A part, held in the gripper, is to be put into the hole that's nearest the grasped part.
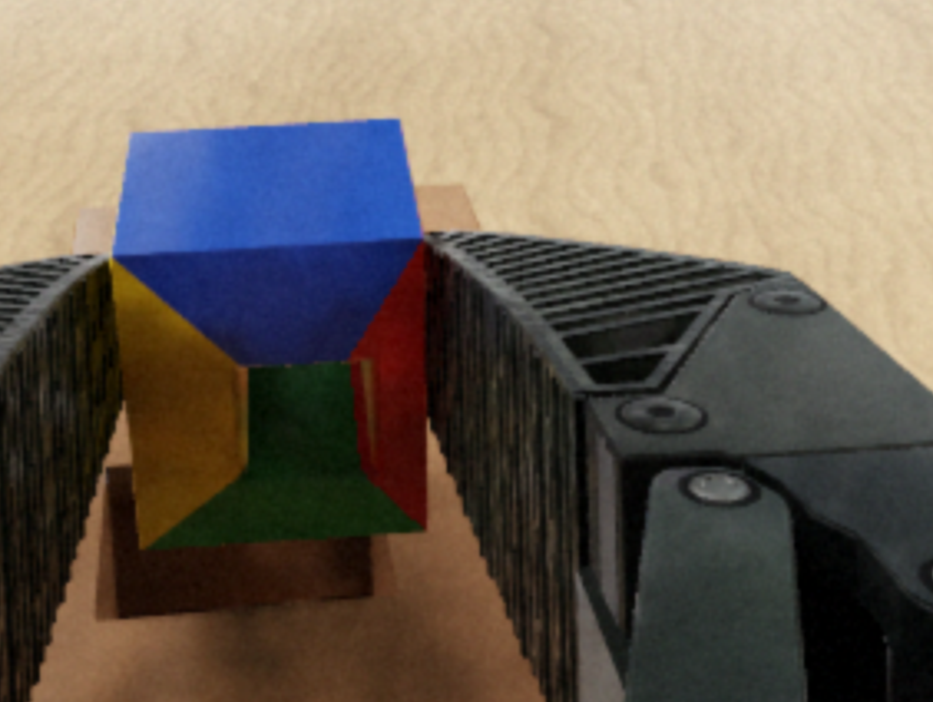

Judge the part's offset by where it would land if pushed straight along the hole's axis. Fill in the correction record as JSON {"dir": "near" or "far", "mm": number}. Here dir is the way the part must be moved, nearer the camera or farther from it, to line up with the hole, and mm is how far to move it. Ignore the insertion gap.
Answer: {"dir": "far", "mm": 0.9}
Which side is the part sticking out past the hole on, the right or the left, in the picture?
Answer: right
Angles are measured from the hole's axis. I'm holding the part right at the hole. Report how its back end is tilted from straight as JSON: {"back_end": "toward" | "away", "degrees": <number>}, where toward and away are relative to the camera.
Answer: {"back_end": "toward", "degrees": 5}
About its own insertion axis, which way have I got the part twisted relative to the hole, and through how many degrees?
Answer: Clockwise, through 3 degrees.
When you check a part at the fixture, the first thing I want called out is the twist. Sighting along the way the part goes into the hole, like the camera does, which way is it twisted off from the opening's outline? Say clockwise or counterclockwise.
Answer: clockwise
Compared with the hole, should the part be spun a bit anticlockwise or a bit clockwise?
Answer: anticlockwise
